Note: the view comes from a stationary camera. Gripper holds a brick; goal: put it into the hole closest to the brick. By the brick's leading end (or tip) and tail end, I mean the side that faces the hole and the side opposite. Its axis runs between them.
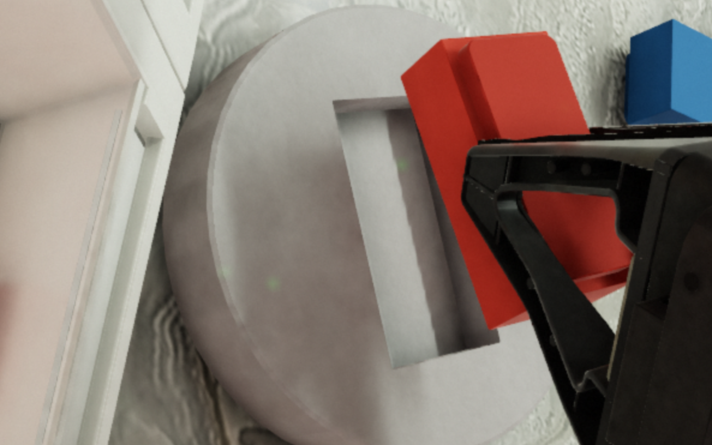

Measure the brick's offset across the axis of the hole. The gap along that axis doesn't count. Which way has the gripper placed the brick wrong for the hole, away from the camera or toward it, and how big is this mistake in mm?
Away from the camera, 1.2 mm.
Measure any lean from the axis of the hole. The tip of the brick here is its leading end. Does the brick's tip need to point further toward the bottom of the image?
No
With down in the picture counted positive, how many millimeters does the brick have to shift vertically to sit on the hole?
1.7 mm
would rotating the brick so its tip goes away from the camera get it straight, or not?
no
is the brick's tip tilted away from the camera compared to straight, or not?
yes
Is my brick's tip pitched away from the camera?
Yes.
